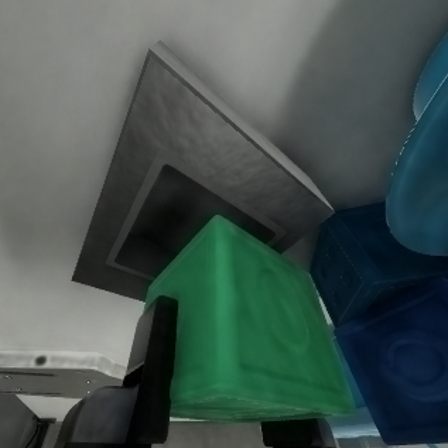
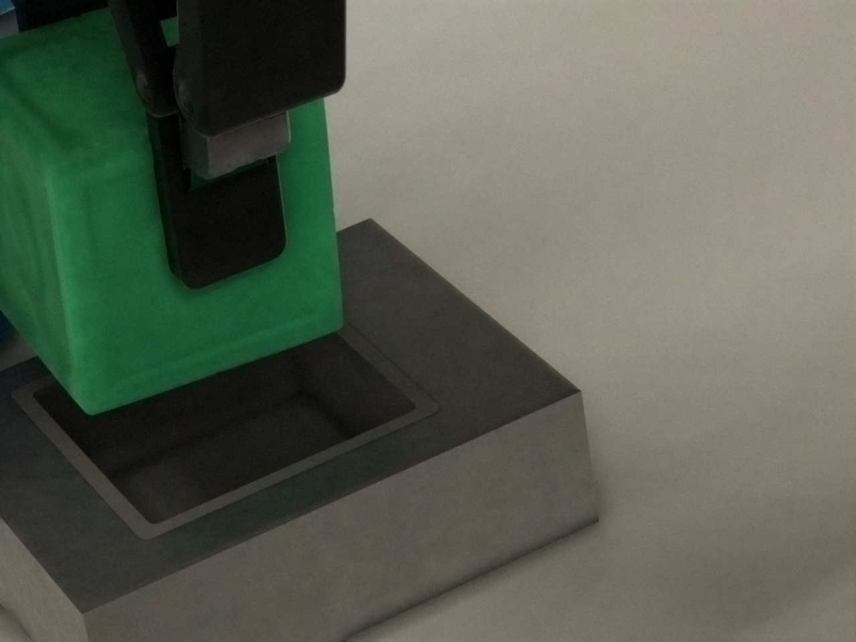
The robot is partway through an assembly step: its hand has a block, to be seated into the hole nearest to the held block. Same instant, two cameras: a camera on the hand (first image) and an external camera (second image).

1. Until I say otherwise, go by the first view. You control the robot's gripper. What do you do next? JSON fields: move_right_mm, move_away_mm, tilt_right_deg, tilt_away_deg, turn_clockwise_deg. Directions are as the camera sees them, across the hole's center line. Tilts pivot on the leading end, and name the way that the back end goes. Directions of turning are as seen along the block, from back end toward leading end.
{"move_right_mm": -14.6, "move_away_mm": -9.0, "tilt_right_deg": 4, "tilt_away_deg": -1, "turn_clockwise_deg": -2}
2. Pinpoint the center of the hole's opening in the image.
(191, 249)
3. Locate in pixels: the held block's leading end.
(225, 279)
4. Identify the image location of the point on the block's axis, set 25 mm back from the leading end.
(227, 329)
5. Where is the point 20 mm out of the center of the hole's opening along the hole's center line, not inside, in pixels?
(192, 282)
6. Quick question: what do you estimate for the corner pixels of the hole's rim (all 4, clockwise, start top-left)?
(165, 161), (278, 234), (205, 295), (113, 262)
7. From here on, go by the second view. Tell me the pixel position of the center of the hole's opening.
(221, 400)
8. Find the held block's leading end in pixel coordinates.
(161, 311)
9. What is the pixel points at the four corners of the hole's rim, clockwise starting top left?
(29, 392), (284, 286), (420, 407), (150, 526)
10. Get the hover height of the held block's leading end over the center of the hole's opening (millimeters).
12.9 mm
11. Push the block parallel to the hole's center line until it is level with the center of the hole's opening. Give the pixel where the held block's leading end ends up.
(173, 366)
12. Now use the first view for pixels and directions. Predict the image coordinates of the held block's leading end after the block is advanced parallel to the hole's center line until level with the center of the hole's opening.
(222, 259)
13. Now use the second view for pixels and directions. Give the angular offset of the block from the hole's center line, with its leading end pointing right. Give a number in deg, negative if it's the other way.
-4
